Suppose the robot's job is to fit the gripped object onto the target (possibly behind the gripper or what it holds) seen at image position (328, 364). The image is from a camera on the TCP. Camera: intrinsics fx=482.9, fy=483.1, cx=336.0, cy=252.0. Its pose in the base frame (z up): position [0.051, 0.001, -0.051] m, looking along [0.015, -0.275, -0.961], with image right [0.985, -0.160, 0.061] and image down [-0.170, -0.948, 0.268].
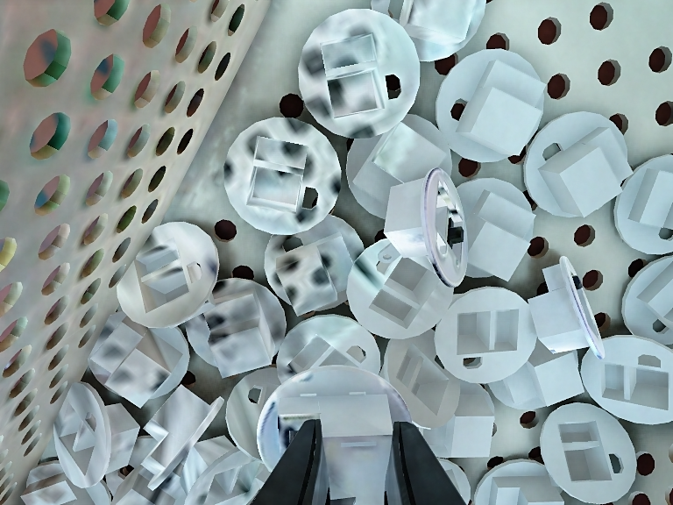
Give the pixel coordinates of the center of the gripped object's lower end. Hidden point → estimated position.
(334, 429)
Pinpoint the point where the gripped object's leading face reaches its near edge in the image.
(328, 361)
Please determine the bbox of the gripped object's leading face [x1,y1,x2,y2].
[259, 362, 410, 491]
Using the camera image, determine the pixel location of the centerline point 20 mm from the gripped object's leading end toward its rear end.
(338, 499)
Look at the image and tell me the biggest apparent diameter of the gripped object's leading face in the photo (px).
151 px
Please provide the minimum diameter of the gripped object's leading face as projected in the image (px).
130 px
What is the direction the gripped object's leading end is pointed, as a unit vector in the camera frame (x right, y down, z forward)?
[-0.03, -0.27, 0.96]
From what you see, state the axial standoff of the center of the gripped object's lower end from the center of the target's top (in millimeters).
47.2 mm
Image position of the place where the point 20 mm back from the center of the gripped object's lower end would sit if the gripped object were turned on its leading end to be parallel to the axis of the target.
(341, 498)
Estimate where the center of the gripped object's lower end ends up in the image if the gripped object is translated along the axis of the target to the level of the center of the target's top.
(326, 336)
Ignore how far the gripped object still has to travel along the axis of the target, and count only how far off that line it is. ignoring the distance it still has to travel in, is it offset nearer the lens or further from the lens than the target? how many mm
nearer the lens, 10.0 mm
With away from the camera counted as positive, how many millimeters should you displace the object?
10.0 mm
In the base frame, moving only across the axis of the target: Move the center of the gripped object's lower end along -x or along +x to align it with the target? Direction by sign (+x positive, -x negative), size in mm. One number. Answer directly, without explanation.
-0.8
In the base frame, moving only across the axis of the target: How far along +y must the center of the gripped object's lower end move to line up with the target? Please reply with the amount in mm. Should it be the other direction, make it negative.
-10.0
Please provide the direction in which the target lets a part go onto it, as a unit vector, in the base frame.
[0.00, 0.00, -1.00]
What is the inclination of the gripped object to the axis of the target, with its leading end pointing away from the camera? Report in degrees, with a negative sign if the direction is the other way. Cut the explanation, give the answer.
0
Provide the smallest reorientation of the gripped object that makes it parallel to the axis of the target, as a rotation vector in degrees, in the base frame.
[0, 2, 0]
